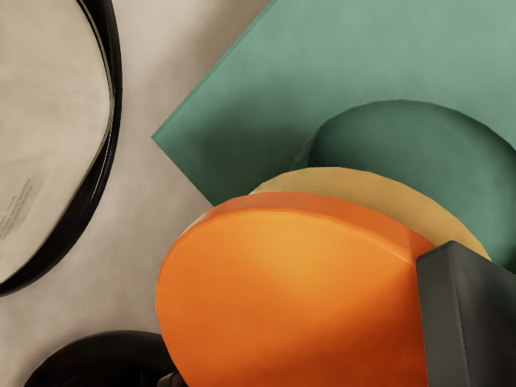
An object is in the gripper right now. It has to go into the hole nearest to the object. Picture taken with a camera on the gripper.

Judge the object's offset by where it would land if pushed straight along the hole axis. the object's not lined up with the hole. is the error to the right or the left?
to the left
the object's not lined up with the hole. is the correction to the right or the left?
to the right
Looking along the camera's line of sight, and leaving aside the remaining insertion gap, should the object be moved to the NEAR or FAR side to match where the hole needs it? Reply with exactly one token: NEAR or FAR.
NEAR
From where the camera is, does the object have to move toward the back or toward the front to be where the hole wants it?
front
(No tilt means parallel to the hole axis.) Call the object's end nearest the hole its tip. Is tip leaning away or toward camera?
toward
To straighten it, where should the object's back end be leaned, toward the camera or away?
It should be leaned toward the camera.
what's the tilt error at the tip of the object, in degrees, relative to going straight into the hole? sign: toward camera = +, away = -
+3.6°
